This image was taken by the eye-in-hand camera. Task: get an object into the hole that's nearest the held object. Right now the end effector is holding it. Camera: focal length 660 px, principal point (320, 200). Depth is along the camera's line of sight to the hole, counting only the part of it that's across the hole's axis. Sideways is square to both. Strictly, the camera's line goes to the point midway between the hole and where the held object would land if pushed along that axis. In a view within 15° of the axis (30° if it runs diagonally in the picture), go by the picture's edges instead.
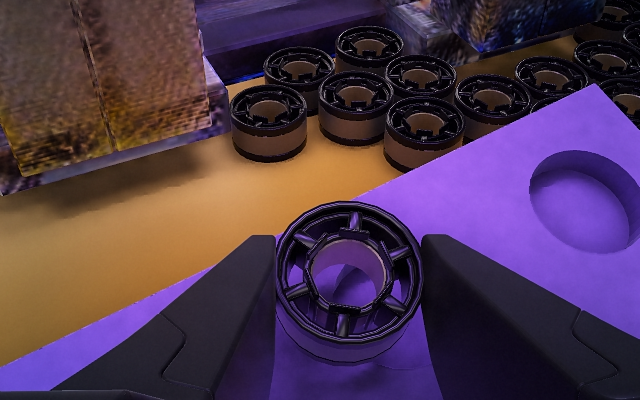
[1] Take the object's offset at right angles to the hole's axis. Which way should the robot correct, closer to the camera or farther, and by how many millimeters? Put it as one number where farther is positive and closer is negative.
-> +7.6 mm
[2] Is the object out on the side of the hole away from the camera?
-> No
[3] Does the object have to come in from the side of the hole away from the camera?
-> No
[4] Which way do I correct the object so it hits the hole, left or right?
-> right
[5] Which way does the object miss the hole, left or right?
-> left
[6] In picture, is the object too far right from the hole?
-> No
